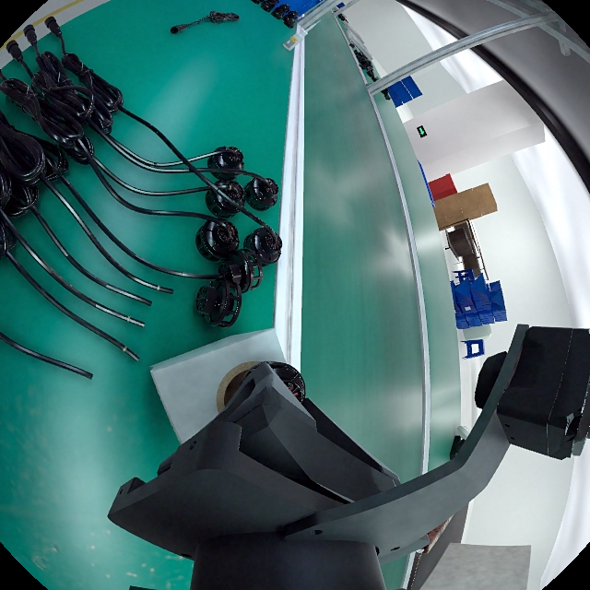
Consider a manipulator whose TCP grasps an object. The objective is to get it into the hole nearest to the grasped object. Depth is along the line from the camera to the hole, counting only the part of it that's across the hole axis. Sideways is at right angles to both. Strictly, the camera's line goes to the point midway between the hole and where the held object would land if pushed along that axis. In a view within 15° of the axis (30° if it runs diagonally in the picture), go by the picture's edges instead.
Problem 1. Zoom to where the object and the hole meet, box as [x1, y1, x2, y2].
[190, 300, 360, 470]
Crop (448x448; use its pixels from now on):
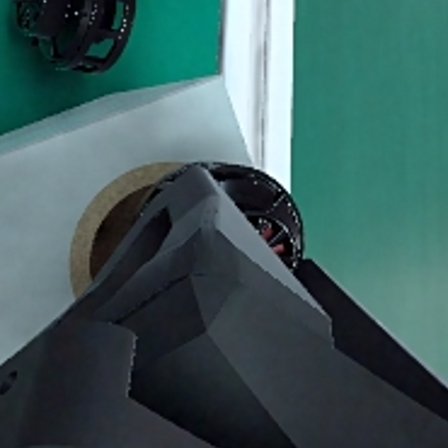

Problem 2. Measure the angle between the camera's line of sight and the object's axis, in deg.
25 degrees

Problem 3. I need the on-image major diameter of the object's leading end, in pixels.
155 px

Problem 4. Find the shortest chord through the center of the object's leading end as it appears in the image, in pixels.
143 px

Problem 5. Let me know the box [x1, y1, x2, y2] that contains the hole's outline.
[89, 181, 248, 341]

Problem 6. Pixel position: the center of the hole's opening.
(171, 263)

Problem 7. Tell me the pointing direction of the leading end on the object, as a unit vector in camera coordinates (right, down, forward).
[-0.47, 0.14, 0.87]

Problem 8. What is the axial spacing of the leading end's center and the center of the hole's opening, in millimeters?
3 mm

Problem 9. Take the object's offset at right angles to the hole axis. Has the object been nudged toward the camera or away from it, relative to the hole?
Away from it

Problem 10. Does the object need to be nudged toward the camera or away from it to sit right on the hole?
Toward it

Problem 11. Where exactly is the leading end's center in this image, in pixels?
(205, 238)

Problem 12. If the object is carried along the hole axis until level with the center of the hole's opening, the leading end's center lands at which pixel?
(201, 236)
